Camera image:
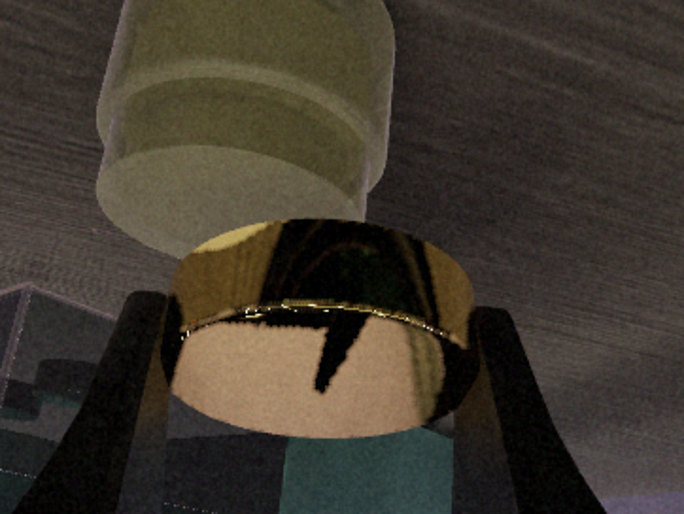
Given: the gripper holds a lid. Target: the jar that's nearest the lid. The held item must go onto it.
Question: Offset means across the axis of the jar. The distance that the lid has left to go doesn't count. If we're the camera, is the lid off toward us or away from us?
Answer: away from us
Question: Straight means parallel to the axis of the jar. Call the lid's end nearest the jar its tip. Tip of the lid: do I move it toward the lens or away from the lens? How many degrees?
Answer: Toward the lens, 9.4°
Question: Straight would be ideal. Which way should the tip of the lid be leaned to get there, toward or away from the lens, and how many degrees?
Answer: Toward the lens, 9.4°
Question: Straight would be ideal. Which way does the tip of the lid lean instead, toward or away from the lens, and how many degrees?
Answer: Away from the lens, 9.4°
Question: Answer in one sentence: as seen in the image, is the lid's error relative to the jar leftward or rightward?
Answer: Its error is rightward.
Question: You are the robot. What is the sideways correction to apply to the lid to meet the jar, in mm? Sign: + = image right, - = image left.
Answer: -18.3 mm
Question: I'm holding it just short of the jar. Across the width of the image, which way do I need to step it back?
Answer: To the left.
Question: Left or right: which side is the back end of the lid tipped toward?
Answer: Right
